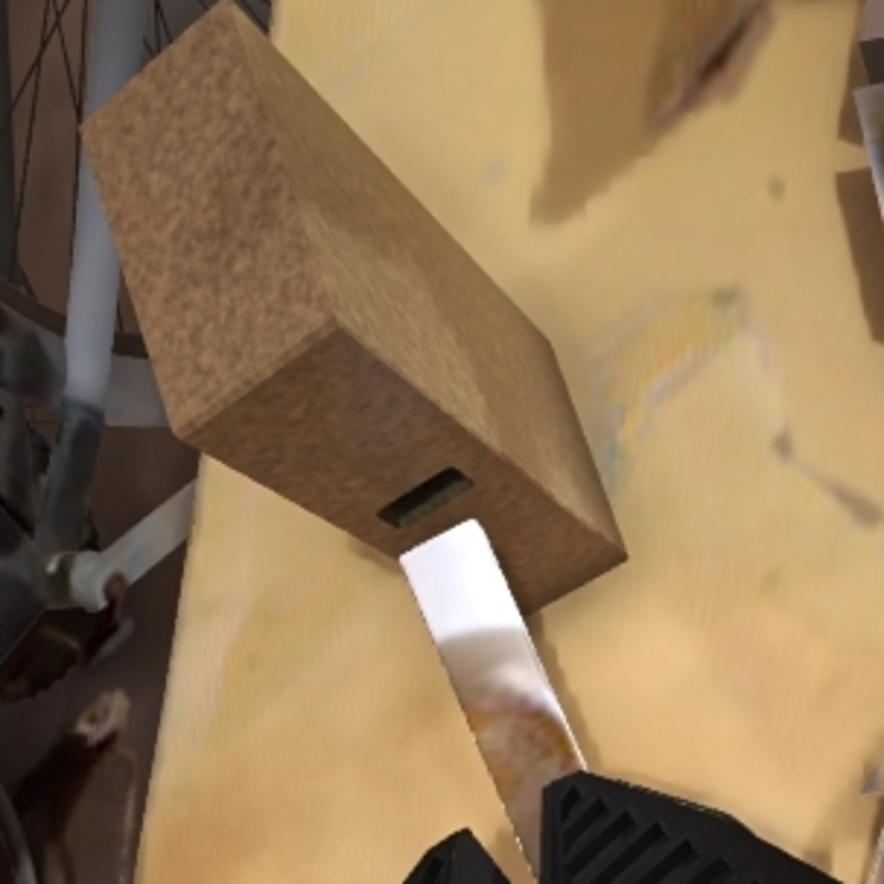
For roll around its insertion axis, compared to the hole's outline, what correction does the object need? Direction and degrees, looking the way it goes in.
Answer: Counterclockwise 13°
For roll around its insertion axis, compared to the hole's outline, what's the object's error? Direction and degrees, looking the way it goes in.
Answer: Clockwise 13°
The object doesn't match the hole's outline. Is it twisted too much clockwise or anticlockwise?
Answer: clockwise
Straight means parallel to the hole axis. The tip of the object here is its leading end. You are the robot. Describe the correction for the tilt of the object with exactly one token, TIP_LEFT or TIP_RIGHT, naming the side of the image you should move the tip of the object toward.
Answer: TIP_RIGHT
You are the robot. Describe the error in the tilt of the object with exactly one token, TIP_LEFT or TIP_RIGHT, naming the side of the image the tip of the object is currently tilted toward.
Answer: TIP_LEFT
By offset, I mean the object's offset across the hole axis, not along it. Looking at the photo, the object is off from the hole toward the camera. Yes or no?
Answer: Yes
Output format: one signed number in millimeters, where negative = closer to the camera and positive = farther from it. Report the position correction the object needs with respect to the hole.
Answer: 2
